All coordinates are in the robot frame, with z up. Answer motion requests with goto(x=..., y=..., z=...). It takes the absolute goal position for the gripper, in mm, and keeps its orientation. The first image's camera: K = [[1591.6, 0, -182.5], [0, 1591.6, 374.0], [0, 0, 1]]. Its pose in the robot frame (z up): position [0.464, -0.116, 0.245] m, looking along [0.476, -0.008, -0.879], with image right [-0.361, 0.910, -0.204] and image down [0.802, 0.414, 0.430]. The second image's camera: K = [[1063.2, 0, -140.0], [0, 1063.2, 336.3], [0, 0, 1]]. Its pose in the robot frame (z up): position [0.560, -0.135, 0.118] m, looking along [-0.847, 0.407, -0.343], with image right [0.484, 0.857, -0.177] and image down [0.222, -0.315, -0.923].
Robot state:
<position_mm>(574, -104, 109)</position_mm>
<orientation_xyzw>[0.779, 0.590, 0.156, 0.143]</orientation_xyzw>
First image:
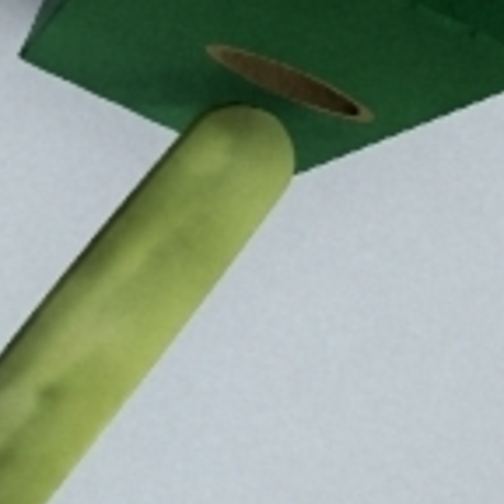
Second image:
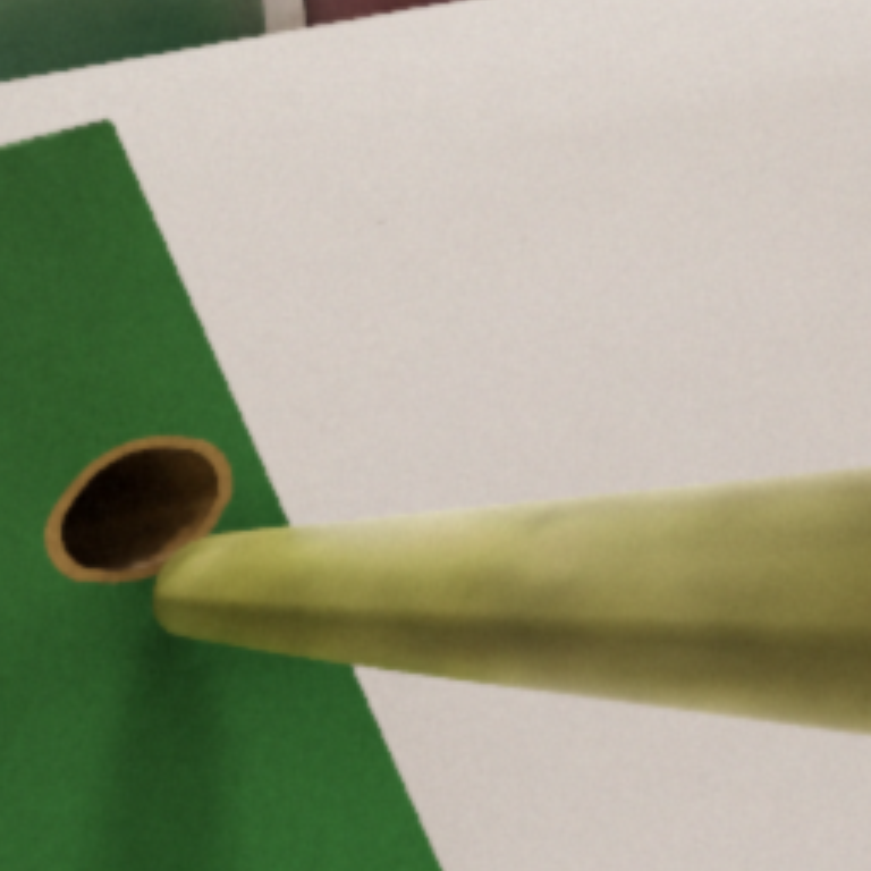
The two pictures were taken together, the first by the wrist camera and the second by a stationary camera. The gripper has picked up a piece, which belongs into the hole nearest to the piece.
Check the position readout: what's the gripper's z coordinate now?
109
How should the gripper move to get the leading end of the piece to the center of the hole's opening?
goto(x=568, y=-105, z=113)
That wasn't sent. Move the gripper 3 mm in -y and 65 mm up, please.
goto(x=574, y=-107, z=174)
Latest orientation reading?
[0.779, 0.590, 0.156, 0.143]
